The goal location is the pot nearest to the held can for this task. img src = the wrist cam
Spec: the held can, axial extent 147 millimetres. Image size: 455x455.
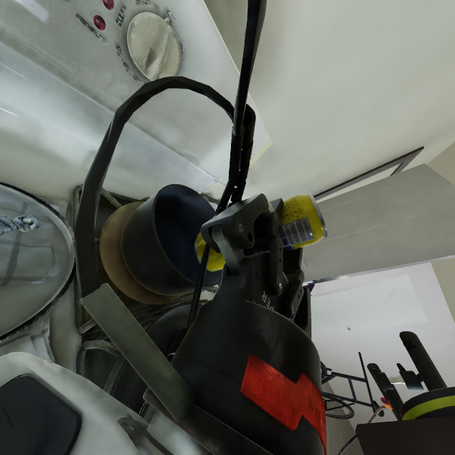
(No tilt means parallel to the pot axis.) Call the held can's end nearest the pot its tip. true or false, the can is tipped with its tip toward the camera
true

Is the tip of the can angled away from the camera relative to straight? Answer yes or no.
no

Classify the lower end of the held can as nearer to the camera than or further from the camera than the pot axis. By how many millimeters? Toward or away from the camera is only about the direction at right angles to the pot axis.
Hard to tell from this view: probably between 31 mm nearer and 20 mm nearer. A closer look or another angle would help.

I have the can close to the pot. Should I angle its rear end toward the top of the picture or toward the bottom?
Top

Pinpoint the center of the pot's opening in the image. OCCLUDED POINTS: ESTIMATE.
(200, 231)

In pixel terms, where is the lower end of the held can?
(204, 252)

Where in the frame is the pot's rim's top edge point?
(178, 185)

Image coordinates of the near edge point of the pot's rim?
(161, 246)

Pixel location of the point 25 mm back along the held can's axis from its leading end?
(220, 246)

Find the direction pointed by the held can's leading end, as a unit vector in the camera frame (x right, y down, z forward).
[-0.88, 0.33, 0.35]

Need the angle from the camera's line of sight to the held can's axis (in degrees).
60

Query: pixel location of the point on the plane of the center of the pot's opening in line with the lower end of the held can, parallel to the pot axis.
(199, 254)
